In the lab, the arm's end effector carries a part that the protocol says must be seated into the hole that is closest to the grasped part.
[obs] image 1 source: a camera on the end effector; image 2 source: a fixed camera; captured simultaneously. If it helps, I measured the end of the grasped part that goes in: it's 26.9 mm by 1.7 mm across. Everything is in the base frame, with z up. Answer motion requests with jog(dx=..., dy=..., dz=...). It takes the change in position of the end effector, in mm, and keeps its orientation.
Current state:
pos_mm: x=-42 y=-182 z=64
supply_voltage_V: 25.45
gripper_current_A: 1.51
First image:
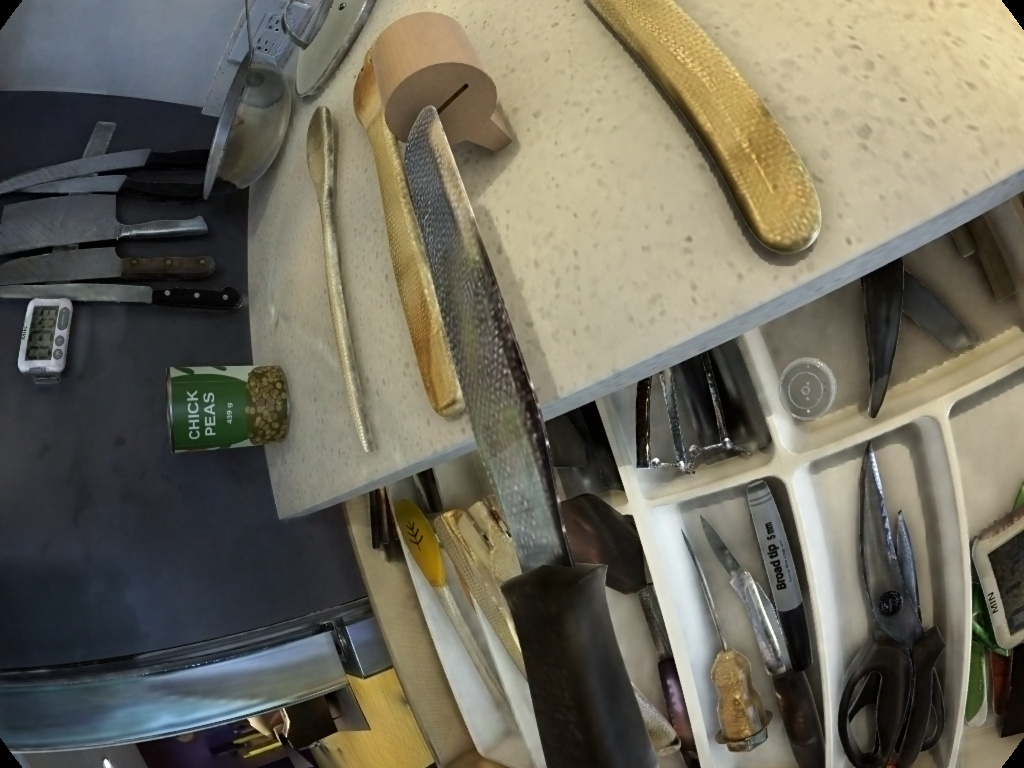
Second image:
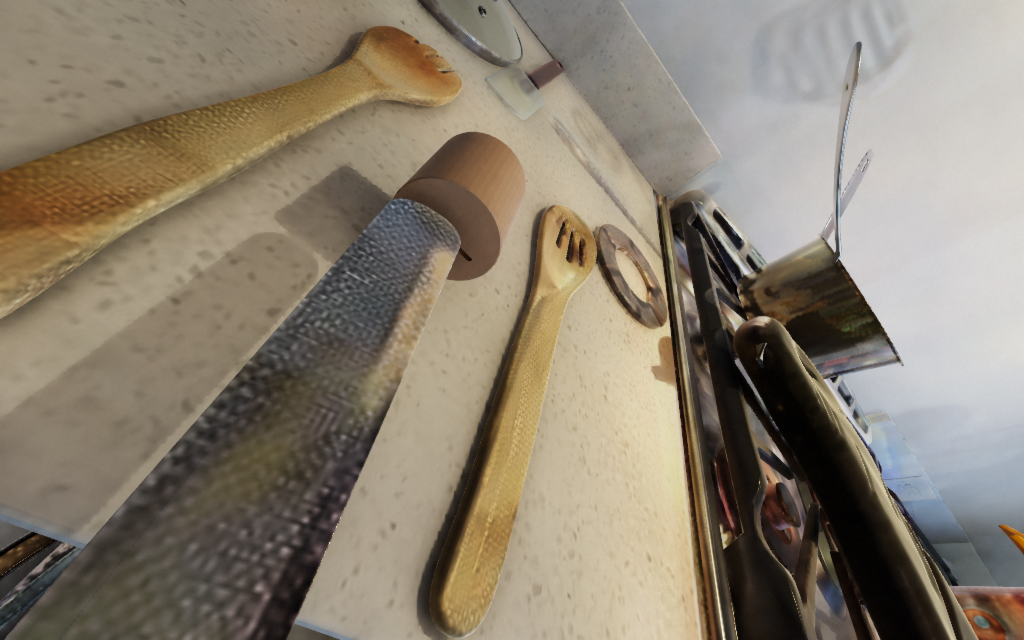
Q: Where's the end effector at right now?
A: x=-42 y=-182 z=64
